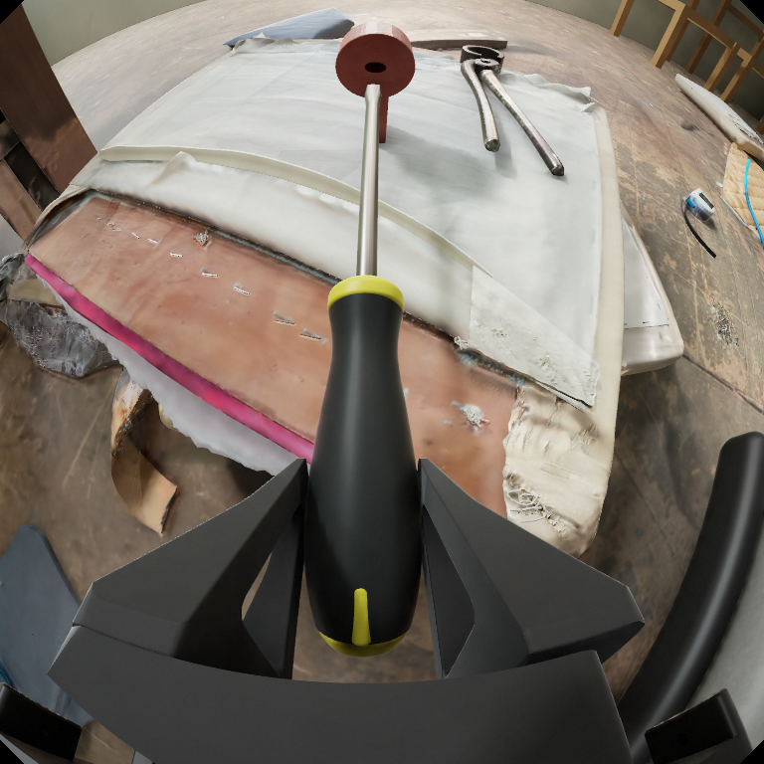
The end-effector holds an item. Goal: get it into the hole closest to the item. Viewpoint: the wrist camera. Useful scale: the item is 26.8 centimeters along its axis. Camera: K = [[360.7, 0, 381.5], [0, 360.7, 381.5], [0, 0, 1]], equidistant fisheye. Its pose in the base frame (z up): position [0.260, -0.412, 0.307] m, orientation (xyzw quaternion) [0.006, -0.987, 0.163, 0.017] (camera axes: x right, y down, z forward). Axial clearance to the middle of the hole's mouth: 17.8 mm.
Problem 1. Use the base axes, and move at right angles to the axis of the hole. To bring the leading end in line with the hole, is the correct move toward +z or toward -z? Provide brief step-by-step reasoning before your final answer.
Move to the right ≈ 0.8 mm, along [-1.00, -0.01, 0.00]
Move away from the viewer ≈ -5.7 mm, along [0.00, 0.00, -1.00]
z: 0.8 × 0.0 + -5.7 × -1.0 = 5.7 mm
Final answer: +z
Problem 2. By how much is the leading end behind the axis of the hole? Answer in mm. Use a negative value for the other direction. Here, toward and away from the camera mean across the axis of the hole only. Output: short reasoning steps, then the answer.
Leading end at (373, 85), hole at (375, 67)
Gap along the axis ≈ 17.8 mm
Pushed straight in, it lands at (373, 74)
Its miss has a component of 7.4 px away from the viewer
Scale that way ≈ 1.31 px/mm
Offset = 7.4 / 1.31 = 5.6 mm
Final answer: 5.6
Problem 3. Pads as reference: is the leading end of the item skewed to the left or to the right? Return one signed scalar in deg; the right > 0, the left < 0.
1
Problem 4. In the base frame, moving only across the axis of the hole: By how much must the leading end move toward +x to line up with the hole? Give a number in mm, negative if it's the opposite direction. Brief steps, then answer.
Move to the right ≈ 0.8 mm, along [-1.00, -0.01, 0.00]
Move away from the viewer ≈ -5.7 mm, along [0.00, 0.00, -1.00]
x: 0.8 × -1.0 + -5.7 × 0.0 = -0.8 mm
Final answer: -0.8
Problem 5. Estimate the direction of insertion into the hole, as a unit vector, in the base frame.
[0.01, -1.00, 0.00]
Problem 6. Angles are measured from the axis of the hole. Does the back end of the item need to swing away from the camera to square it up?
No
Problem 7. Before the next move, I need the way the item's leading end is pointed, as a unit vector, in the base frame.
[0.01, -1.00, 0.04]
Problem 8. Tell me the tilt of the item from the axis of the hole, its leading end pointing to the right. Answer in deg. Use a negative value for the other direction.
0
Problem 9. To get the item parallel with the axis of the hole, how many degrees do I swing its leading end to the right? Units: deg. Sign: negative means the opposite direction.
0
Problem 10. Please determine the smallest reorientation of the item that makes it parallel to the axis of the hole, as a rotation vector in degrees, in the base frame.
[2, 0, 0]
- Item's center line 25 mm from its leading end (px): (372, 103)
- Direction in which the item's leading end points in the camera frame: [0.00, -0.96, 0.28]
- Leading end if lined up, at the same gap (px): (375, 77)
